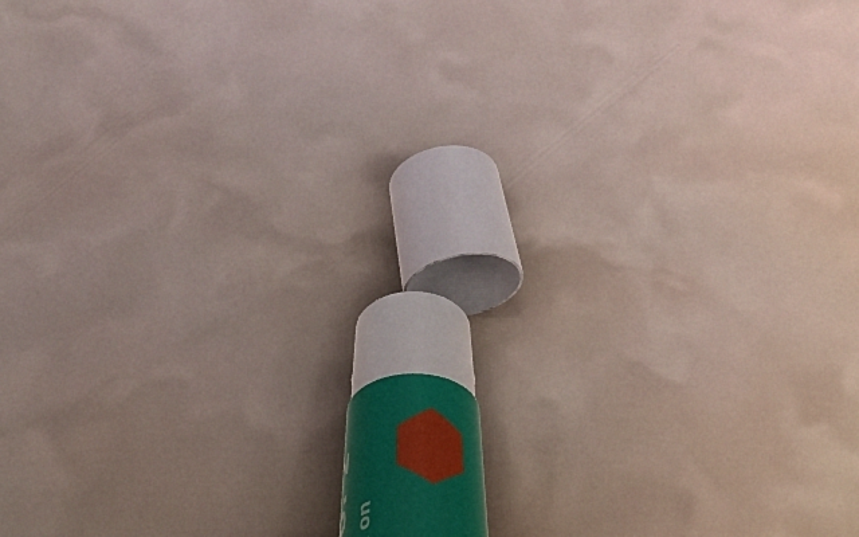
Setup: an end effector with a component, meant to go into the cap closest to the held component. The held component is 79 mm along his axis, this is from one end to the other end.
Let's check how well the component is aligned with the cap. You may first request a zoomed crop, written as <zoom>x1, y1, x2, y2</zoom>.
<zoom>160, 127, 570, 537</zoom>
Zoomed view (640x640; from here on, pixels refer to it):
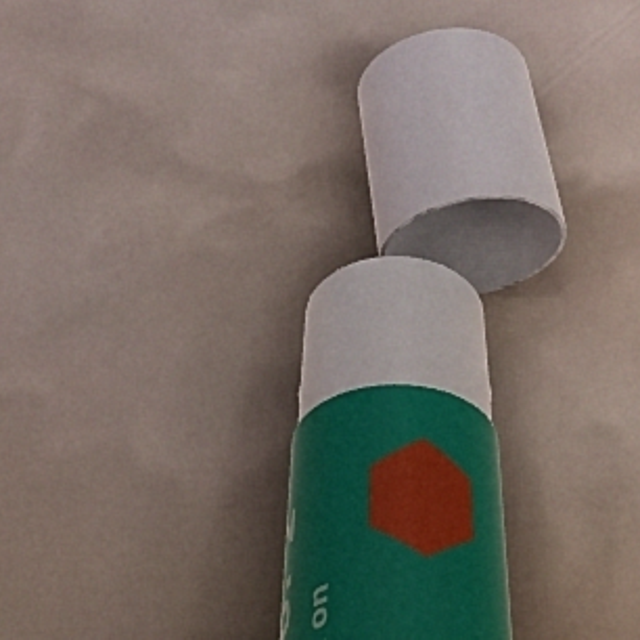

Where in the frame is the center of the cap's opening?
(473, 248)

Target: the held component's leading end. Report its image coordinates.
(394, 314)

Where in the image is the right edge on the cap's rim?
(562, 233)

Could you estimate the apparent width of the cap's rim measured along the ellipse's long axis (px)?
180 px

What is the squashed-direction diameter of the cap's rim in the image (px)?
91 px

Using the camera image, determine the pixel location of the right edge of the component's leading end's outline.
(483, 306)

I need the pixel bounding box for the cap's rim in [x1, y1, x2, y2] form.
[386, 198, 561, 294]

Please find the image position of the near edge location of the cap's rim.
(468, 200)

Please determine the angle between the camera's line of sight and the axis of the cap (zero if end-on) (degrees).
59.4°

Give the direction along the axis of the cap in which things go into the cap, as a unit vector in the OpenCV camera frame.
[-0.14, -0.83, 0.53]

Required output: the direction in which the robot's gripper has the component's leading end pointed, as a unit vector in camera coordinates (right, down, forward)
[-0.02, -0.71, 0.70]

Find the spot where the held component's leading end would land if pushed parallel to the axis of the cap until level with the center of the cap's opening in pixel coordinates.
(387, 266)

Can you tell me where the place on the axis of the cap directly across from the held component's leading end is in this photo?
(482, 296)

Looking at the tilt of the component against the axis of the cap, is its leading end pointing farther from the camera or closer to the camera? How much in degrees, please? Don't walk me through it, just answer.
farther, 12.5°

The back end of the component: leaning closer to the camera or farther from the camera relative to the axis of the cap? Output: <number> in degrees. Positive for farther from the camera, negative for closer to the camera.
-12.5

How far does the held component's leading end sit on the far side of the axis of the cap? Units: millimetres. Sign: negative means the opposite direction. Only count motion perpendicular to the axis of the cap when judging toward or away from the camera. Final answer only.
1

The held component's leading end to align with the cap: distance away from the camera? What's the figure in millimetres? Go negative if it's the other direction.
-1
